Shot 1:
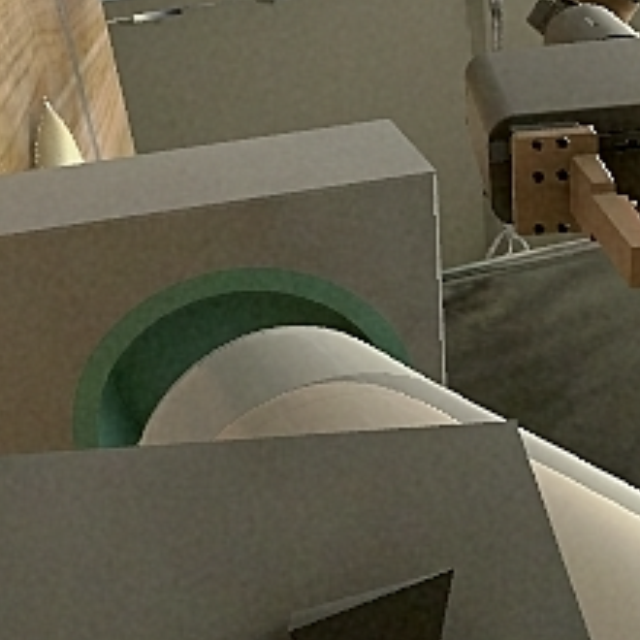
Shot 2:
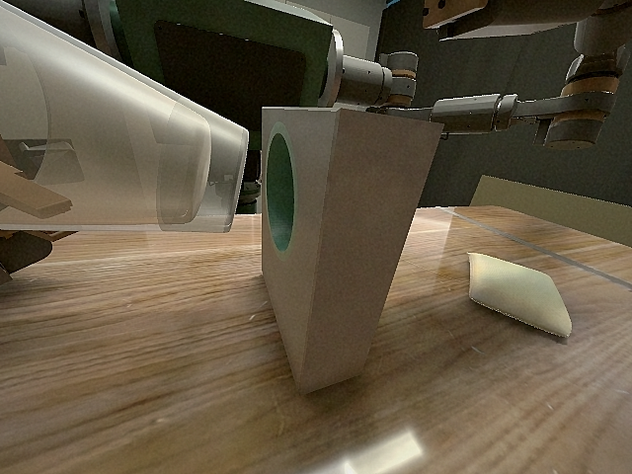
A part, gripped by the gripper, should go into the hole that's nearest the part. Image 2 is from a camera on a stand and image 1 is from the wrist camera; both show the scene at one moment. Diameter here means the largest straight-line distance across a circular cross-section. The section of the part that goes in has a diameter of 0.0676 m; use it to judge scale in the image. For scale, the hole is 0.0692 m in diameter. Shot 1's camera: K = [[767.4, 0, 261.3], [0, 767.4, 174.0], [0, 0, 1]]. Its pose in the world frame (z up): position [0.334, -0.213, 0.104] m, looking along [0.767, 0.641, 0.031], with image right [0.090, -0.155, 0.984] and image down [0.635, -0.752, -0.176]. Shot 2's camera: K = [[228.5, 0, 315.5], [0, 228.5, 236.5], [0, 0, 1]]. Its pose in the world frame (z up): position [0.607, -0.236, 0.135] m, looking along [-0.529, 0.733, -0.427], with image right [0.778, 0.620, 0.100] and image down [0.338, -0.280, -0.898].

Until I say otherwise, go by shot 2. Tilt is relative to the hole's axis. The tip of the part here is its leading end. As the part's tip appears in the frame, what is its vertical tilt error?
Tip tilted down

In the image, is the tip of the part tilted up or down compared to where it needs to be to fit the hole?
down

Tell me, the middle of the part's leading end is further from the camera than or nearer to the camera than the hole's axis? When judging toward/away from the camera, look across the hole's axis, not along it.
further

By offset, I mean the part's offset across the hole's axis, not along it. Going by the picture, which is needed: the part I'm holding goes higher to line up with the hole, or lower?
lower

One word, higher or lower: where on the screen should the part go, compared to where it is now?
lower
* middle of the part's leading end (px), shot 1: [277, 459]
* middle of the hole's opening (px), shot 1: [248, 423]
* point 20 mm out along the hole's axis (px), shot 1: [255, 485]
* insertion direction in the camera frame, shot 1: [-0.09, -0.34, 0.94]
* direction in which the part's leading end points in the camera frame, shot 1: [-0.30, -0.21, 0.93]
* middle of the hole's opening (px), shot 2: [277, 195]
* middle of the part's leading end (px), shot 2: [238, 183]
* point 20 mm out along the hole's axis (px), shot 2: [242, 195]
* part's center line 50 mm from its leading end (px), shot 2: [135, 157]
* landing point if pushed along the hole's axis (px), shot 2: [275, 183]
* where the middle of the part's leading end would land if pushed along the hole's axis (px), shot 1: [267, 395]
